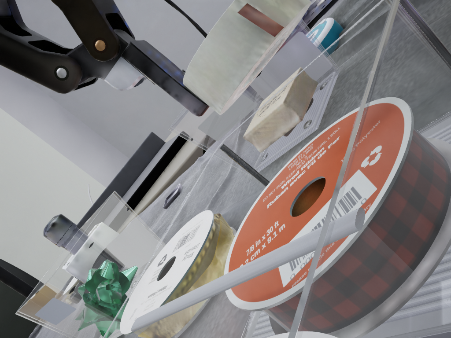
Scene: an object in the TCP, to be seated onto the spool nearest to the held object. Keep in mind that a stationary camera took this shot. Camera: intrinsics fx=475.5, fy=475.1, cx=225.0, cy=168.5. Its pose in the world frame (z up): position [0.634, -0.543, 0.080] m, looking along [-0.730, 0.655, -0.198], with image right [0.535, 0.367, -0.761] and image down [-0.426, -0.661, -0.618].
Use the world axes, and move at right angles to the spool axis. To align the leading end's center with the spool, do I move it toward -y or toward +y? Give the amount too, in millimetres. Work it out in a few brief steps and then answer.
Move toward the bottom of the picture ≈ 28.7 mm, along [-0.77, -0.64, 0.00]
Move away from the viewer ≈ -6.4 mm, along [-0.64, 0.77, 0.00]
y: 28.7 × -0.64 + -6.4 × 0.77 = -23.3 mm
=> 23.3 mm -y
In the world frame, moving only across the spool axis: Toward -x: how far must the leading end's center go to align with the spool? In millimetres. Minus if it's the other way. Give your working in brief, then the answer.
Move toward the bottom of the picture ≈ 28.7 mm, along [-0.77, -0.64, 0.00]
Move away from the viewer ≈ -6.4 mm, along [-0.64, 0.77, 0.00]
x: 28.7 × -0.77 + -6.4 × -0.64 = -18.0 mm
=> 18.0
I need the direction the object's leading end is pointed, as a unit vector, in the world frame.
[0.13, -0.13, -0.98]
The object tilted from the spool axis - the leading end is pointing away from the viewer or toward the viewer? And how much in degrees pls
10° toward
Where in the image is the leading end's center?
(265,59)
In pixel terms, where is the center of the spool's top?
(306,195)
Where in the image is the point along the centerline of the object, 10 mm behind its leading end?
(244,42)
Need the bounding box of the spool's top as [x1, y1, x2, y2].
[224, 97, 413, 307]
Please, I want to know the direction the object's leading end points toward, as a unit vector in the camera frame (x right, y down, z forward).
[0.77, 0.64, 0.02]
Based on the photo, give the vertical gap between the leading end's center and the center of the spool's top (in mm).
45.7
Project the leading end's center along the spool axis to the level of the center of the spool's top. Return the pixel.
(352,137)
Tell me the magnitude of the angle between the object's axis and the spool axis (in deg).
10
